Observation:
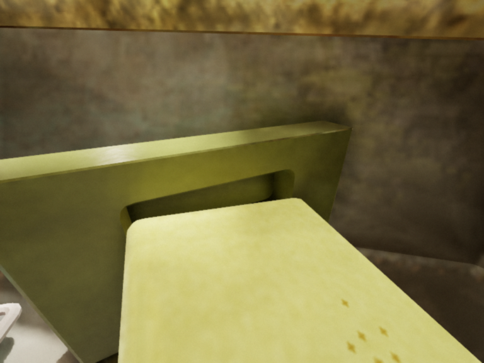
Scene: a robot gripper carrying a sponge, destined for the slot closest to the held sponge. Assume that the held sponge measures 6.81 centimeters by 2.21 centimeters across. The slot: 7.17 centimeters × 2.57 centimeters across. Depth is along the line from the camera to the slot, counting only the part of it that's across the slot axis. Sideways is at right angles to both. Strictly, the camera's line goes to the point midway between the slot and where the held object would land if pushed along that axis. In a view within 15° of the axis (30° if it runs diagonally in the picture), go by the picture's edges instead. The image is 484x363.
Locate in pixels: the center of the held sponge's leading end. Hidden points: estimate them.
(226, 223)

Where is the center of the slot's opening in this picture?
(223, 210)

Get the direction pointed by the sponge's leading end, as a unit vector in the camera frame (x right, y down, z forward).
[-0.40, -0.50, 0.77]

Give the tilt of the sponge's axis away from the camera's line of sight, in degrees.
48

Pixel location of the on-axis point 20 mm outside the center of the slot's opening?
(243, 243)

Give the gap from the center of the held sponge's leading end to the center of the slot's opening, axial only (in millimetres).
4.7

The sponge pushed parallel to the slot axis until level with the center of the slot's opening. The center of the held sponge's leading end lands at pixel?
(222, 217)

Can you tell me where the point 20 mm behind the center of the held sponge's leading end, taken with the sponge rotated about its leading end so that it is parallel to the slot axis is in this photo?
(248, 260)

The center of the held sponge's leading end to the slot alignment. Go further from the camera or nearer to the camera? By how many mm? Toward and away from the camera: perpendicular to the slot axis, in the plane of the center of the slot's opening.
2.6 mm nearer

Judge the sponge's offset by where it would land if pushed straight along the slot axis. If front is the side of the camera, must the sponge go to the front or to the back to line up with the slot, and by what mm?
To the front, 2.6 mm.

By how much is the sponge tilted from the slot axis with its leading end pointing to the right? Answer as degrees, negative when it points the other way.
3

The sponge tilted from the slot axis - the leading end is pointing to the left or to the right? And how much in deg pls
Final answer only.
3° right

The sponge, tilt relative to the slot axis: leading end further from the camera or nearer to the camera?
Nearer

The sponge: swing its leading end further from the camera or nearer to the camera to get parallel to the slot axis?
Further

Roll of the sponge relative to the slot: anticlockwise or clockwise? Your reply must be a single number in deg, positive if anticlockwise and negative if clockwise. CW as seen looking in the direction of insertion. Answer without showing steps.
-8
